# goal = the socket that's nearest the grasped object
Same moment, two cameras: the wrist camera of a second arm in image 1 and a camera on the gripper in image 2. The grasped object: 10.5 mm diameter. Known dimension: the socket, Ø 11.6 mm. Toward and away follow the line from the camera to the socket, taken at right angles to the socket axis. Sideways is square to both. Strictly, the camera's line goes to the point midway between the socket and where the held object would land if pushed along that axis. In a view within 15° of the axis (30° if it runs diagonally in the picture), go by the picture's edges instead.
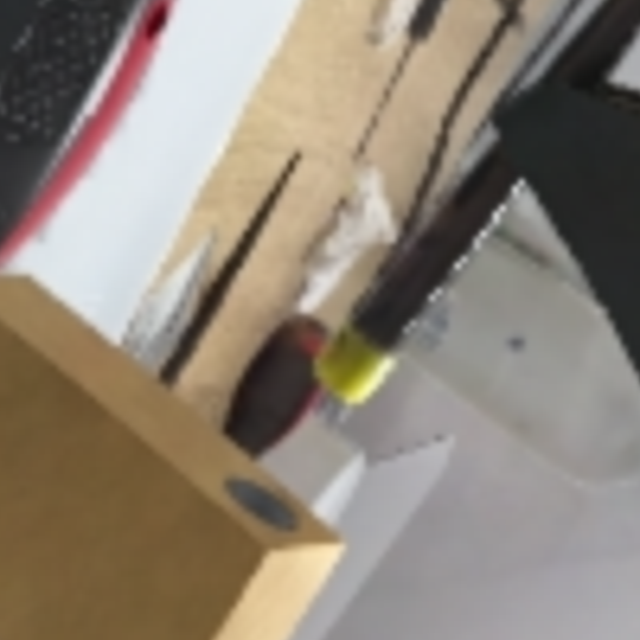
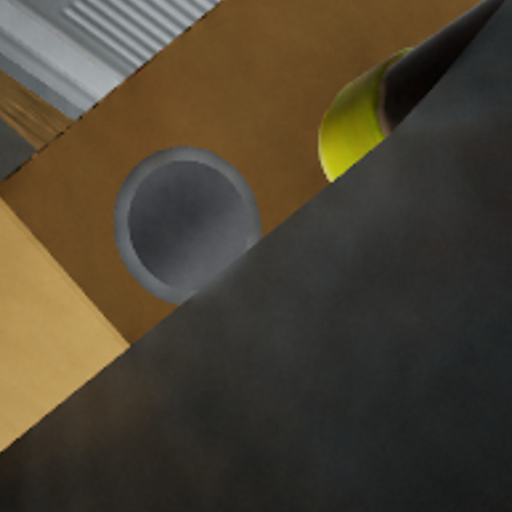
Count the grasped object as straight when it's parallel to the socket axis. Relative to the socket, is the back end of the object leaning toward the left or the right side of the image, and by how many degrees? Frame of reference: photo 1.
Toward the right side, 7 degrees
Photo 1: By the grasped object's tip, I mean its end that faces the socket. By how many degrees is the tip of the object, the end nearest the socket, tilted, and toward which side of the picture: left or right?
7° to the left
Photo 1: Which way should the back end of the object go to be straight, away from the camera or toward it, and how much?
Away from the camera, 5 degrees.
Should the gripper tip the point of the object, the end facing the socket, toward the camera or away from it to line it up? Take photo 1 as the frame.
Toward the camera
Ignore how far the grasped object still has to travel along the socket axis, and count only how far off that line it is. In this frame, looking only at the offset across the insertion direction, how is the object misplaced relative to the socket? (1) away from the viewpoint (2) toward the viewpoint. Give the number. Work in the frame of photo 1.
1
